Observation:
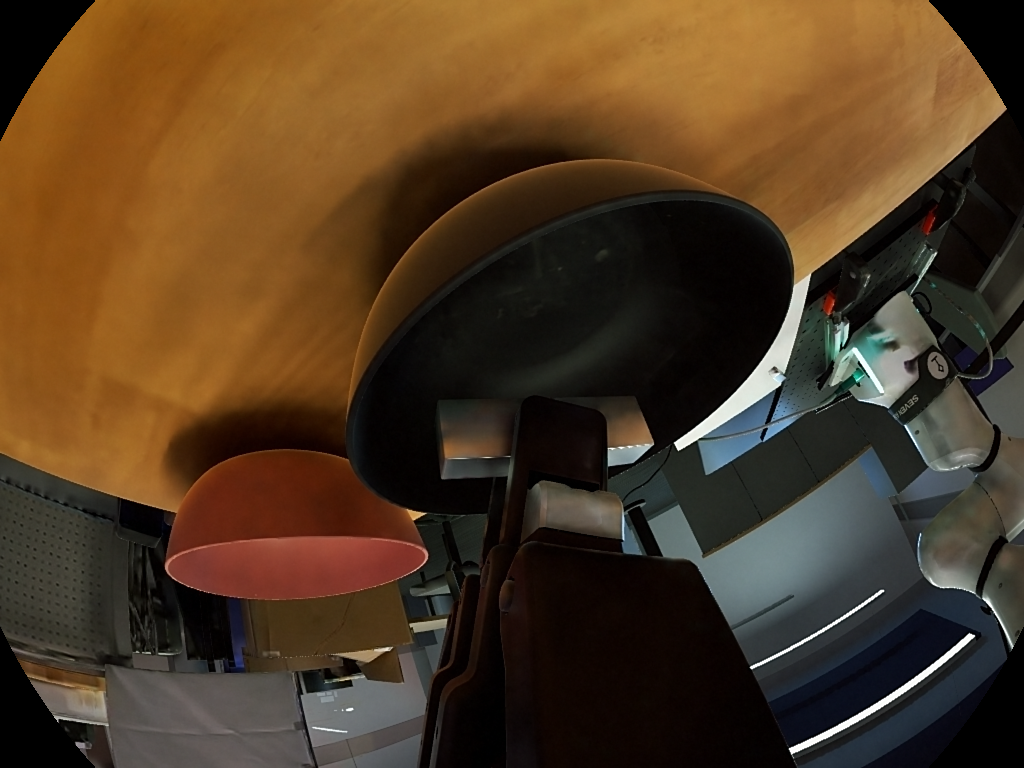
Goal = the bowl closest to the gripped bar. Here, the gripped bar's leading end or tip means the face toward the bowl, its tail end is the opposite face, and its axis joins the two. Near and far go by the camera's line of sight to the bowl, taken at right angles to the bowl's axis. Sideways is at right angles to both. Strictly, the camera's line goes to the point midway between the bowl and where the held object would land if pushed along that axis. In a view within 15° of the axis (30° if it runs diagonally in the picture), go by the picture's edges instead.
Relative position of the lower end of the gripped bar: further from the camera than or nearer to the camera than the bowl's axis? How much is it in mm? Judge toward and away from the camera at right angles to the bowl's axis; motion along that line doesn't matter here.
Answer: nearer, 32.2 mm
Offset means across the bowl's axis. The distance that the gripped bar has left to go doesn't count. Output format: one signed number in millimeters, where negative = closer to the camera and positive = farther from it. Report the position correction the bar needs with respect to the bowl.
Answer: 32.2
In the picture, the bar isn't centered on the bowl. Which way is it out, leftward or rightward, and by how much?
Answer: Leftward, 16.4 mm
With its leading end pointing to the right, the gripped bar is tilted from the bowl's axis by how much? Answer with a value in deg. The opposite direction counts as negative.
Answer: 8
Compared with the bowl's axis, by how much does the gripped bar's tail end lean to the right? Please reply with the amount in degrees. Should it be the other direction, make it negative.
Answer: -8
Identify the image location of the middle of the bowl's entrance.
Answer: (601, 416)
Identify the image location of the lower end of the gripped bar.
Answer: (539, 409)
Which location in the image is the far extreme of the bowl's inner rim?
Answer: (619, 473)
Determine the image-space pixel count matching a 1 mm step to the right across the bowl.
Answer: 2.8
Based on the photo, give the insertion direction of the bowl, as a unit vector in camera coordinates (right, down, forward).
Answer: [-0.32, -0.78, 0.55]
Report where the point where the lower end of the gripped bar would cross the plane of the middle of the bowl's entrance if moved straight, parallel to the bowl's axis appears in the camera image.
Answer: (535, 398)
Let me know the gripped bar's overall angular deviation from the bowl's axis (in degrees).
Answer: 8°
